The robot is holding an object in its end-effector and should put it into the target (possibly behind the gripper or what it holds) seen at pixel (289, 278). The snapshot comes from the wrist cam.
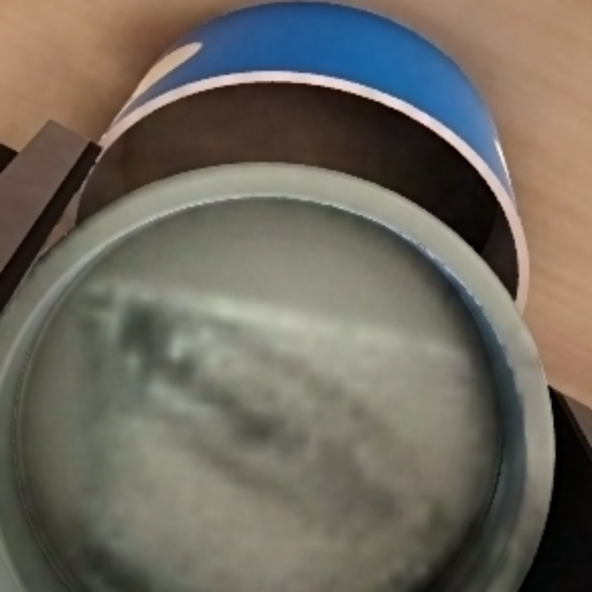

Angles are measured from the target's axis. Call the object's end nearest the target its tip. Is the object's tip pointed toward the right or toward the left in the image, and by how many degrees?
Toward the left, 6°

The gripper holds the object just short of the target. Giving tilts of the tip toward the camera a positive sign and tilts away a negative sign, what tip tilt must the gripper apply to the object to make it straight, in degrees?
+25°

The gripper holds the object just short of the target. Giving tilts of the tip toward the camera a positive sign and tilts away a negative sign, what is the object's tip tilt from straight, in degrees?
-25°

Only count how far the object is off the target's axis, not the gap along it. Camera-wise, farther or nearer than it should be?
Farther

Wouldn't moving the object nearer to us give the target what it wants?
Yes

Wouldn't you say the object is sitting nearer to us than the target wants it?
No
